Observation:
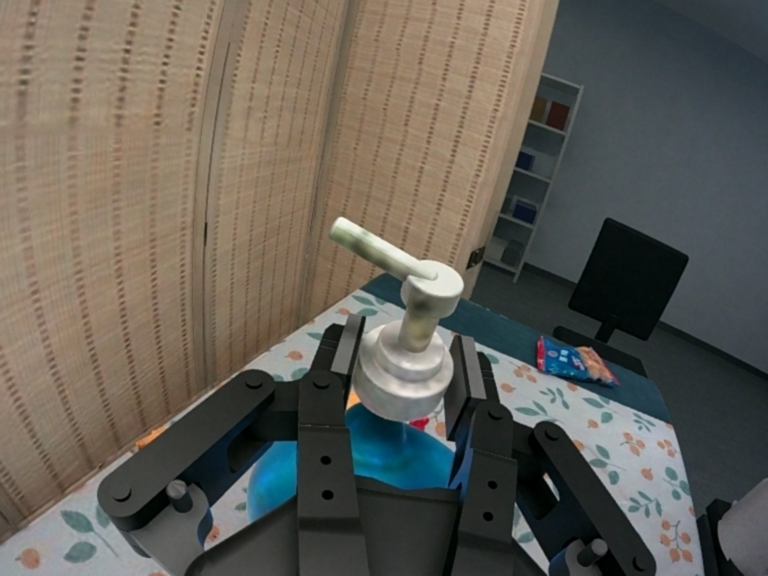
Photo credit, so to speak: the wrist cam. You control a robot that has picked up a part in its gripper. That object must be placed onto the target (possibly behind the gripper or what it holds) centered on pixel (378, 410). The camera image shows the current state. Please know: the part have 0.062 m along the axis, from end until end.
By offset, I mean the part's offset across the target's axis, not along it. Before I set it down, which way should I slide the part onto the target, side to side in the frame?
Left
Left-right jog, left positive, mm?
3.6 mm
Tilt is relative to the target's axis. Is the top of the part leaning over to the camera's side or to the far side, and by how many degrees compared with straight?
To the camera's side, 12 degrees.
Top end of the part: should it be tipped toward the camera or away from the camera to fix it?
away
